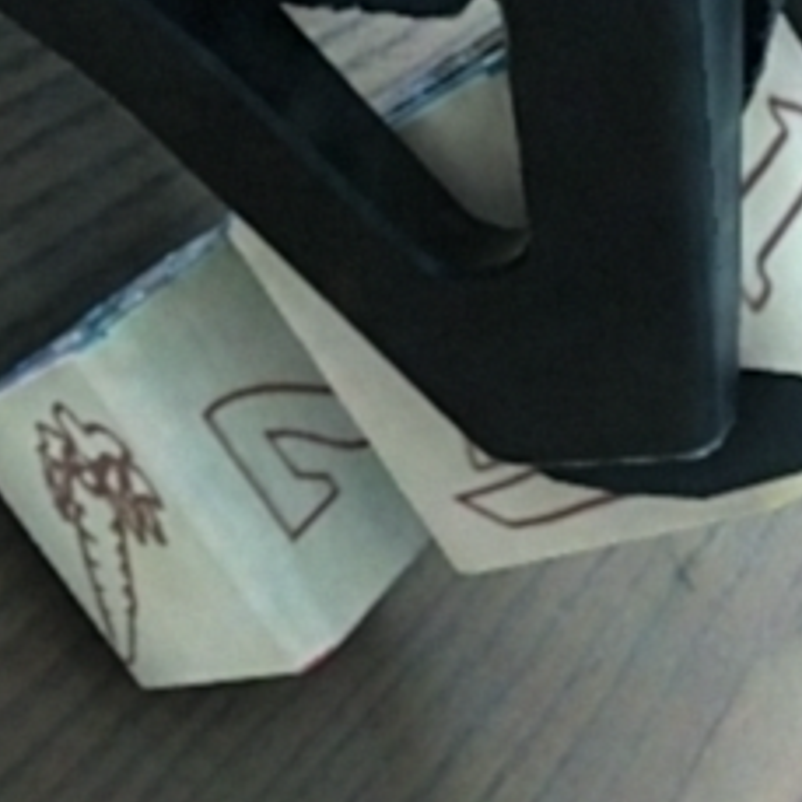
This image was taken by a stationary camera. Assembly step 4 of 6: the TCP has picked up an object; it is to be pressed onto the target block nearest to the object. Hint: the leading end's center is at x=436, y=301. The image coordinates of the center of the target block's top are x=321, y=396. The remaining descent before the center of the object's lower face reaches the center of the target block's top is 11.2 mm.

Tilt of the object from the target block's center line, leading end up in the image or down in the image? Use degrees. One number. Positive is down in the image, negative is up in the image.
0

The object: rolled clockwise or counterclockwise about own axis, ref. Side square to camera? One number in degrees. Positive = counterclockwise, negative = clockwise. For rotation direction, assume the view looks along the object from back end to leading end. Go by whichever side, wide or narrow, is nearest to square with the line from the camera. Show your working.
Across its leading end, its midline runs from x=329, y=140 to x=542, y=458
Square to the camera, that would run from x=359, y=125 to x=516, y=482
So it's rolled about 15° counterclockwise
Answer: +15

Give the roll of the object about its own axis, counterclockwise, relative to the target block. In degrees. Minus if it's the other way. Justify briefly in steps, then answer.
Across its leading end, its midline runs from x=329, y=140 to x=542, y=458
Matched to the target block, that would run from x=328, y=140 to x=542, y=457
So it's rolled about 0°
Answer: 0

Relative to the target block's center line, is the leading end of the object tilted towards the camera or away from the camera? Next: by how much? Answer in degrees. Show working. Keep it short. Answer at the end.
If it were straight, the object would be seen about 43° from end-on
It's seen about 47° from end-on
Its back end leans 47 - 43 = 4° away from the camera, so its leading end points towards the camera
Answer: 4 degrees towards

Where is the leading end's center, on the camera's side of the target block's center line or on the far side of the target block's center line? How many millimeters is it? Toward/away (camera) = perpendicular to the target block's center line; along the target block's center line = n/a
5.5 mm to the far side

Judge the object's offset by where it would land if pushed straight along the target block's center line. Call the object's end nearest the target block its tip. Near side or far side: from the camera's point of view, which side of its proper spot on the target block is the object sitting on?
Far side
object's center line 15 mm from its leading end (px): x=580, y=238
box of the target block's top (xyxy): [86, 161, 515, 668]
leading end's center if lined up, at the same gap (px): x=404, y=364
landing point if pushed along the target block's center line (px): x=353, y=336
